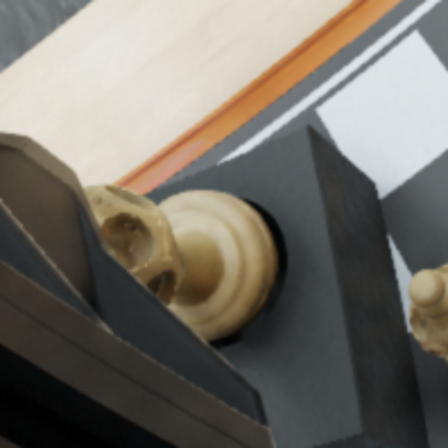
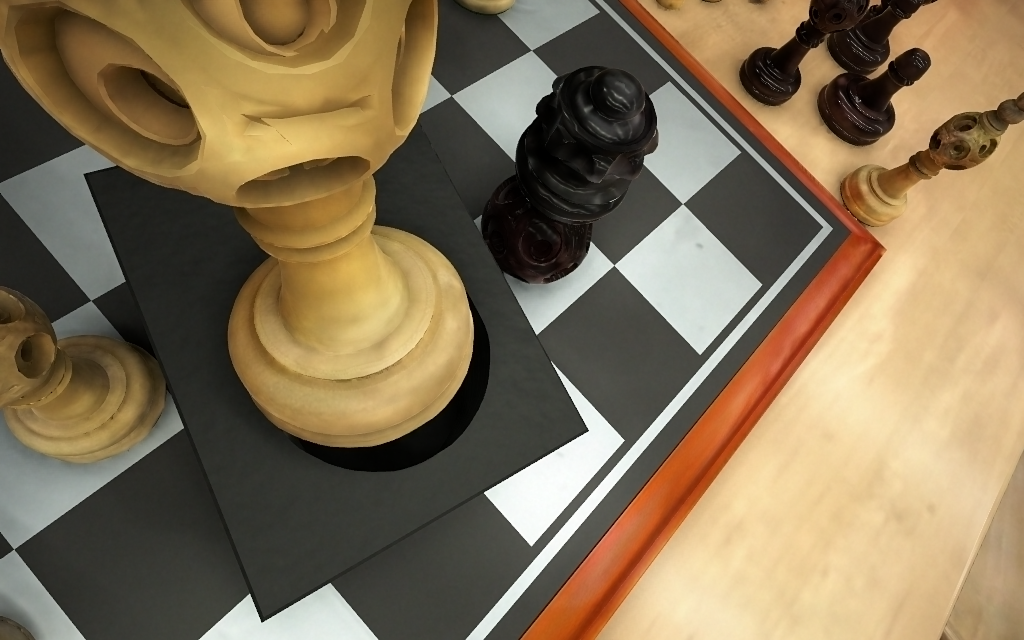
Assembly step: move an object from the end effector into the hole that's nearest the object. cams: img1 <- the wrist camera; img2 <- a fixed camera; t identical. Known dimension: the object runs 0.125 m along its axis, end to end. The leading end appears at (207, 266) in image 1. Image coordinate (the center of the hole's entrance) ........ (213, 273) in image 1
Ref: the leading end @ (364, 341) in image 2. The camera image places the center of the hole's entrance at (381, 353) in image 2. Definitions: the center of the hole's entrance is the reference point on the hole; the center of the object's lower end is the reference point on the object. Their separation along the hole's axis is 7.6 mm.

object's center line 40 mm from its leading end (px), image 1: (128, 263)

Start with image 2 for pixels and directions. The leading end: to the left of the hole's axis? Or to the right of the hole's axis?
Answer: left

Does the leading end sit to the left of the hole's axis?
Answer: yes

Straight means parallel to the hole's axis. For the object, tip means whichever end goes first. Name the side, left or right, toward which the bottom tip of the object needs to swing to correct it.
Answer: left
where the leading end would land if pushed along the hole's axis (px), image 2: (364, 353)
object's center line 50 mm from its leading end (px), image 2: (258, 37)

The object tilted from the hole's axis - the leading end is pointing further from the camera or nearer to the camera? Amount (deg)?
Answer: nearer, 14°

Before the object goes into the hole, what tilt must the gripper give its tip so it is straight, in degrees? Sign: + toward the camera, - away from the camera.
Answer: -14°
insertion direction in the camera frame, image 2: [-0.25, 0.32, 0.91]
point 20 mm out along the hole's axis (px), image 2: (384, 316)
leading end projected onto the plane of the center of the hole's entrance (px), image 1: (222, 274)
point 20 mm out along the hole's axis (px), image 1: (170, 250)

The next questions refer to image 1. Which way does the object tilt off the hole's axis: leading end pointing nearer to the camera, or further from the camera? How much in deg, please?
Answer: further, 13°
